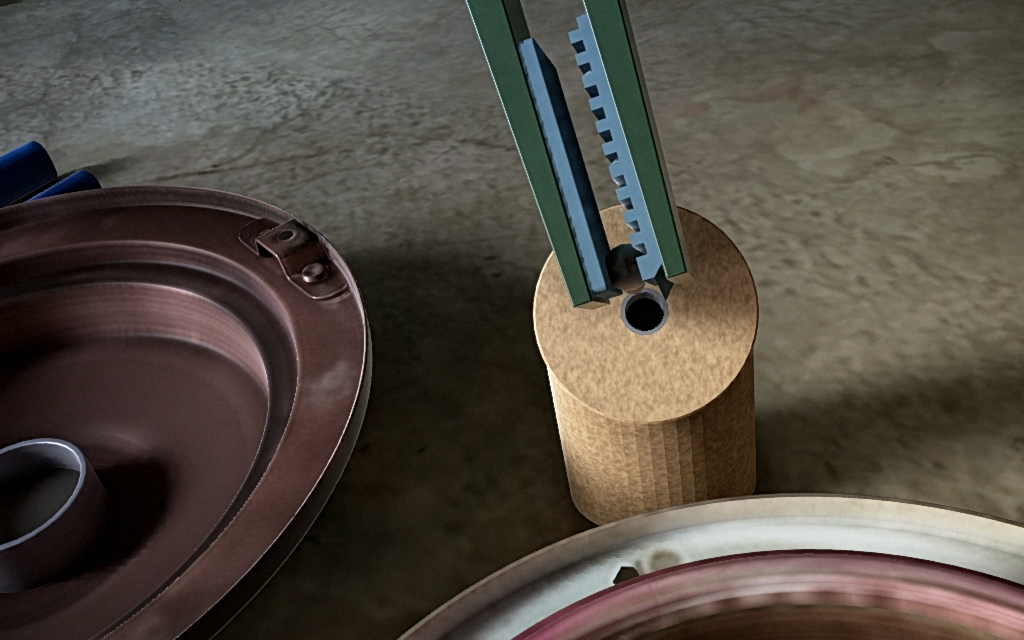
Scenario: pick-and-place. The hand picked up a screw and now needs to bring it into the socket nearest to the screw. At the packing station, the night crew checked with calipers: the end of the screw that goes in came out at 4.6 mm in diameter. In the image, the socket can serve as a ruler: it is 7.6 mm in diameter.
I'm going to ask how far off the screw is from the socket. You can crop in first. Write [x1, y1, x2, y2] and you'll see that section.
[580, 240, 700, 360]
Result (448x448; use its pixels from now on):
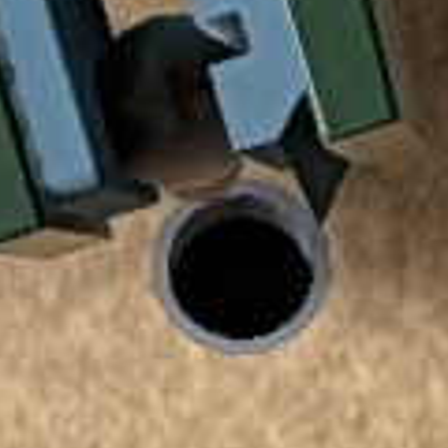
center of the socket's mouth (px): (240, 266)
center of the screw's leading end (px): (198, 160)
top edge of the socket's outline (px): (239, 193)
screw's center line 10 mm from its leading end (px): (183, 118)
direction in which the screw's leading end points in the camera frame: [0.18, 0.17, 0.97]
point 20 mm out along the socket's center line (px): (236, 220)
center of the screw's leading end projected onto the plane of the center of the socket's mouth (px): (202, 185)

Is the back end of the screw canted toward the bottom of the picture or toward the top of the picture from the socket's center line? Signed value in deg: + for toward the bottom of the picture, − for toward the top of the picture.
-4

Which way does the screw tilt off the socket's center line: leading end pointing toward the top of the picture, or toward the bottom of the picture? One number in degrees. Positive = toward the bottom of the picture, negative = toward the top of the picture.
4

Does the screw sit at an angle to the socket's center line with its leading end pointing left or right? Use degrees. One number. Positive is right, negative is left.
3

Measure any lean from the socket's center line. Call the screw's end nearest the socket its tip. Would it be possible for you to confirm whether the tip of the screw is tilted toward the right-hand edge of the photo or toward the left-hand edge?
It is tilted toward the right-hand edge.

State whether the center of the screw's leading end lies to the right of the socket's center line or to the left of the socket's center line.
left

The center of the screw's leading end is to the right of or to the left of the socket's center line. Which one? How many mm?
2.0 mm left

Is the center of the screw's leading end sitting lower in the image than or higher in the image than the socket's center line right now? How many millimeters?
4.3 mm higher

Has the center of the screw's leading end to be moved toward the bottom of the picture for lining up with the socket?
yes
